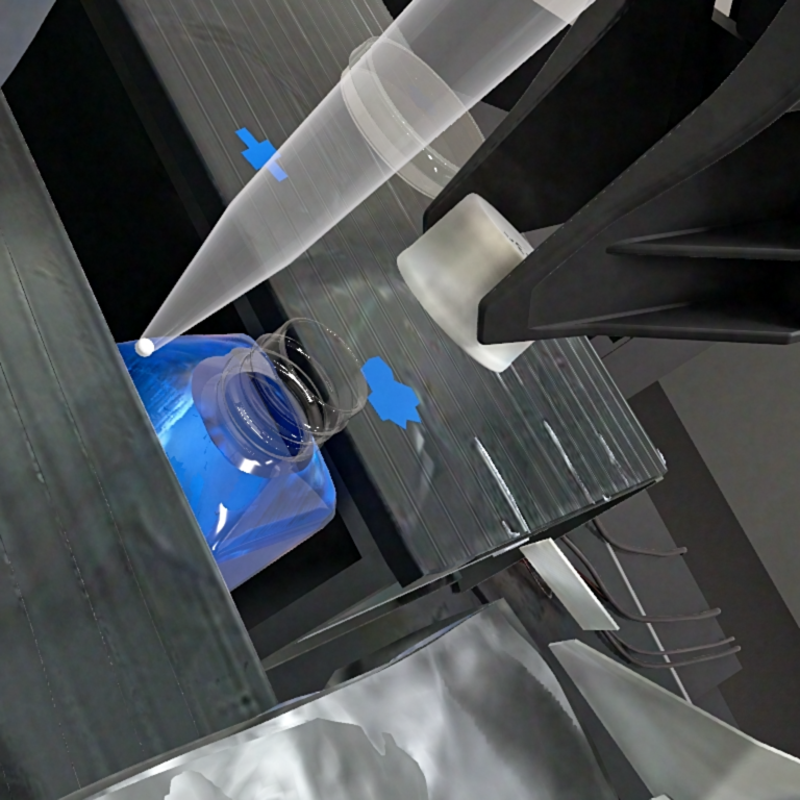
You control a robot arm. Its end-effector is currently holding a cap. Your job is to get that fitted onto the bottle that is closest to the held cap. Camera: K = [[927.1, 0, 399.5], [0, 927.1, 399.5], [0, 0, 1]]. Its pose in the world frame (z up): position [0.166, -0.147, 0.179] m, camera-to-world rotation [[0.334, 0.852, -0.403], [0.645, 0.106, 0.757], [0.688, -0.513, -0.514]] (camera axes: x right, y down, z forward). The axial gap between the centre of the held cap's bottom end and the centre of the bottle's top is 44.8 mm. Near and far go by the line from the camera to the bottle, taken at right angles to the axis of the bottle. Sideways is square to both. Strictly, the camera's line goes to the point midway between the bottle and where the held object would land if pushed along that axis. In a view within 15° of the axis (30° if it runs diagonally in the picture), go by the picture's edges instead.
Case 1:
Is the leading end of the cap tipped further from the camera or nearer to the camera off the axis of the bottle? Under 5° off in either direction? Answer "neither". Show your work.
If it were straight, the cap would be seen about 65° from end-on
It's seen about 79° from end-on
Its rear end leans 79 - 65 = 14° further from the camera, so its leading end points nearer to the camera
So: Nearer
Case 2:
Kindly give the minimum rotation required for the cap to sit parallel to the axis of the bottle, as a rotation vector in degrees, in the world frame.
[10, 11, 0]
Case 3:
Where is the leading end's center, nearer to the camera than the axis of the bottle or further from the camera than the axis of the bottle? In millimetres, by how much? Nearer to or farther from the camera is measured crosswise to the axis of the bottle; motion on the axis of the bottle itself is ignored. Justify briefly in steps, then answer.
Leading end at [450, 314], bottle at [326, 364]
Gap along the axis ≈ 44.8 mm
Pushed straight on, it lands at [338, 401]
Its miss has a component of 14.2 px nearer to the camera
Scale that way ≈ 1.91 px/mm
Offset = 14.2 / 1.91 = 7.4 mm
So: 7.4 mm nearer
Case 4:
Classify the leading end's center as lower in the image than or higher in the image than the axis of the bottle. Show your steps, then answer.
Leading end at [450, 314], bottle at [326, 364]
Gap along the axis ≈ 44.8 mm
Pushed straight on, it lands at [338, 401]
Its miss has a component of 36.6 px toward the bottom of the picture
Scale that way ≈ 3.46 px/mm
Offset = 36.6 / 3.46 = 10.6 mm
So: Lower
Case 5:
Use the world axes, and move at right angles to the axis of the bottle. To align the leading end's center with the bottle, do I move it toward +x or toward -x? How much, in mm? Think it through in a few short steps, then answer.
Move toward the bottom of the picture ≈ -10.6 mm, along [0.85, 0.53, 0.00]
Move further from the camera ≈ 7.4 mm, along [-0.53, 0.85, 0.00]
x: -10.6 × 0.85 + 7.4 × -0.53 = -12.9 mm
So: 12.9 mm -x
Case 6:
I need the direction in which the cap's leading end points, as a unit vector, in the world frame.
[0.18, -0.17, -0.97]
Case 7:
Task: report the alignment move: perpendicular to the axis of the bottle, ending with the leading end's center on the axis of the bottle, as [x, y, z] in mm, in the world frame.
[-12.9, 0.7, 0.0]
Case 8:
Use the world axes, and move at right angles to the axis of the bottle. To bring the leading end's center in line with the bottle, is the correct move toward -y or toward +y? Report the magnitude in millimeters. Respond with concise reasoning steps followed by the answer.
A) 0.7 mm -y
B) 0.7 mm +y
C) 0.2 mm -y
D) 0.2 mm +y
Move toward the bottom of the picture ≈ -10.6 mm, along [0.85, 0.53, 0.00]
Move further from the camera ≈ 7.4 mm, along [-0.53, 0.85, 0.00]
y: -10.6 × 0.53 + 7.4 × 0.85 = 0.7 mm
So: B
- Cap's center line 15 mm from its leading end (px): [493, 275]
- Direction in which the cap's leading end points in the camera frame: [-0.71, 0.64, 0.30]
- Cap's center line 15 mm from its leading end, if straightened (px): [492, 280]
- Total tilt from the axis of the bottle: 14°
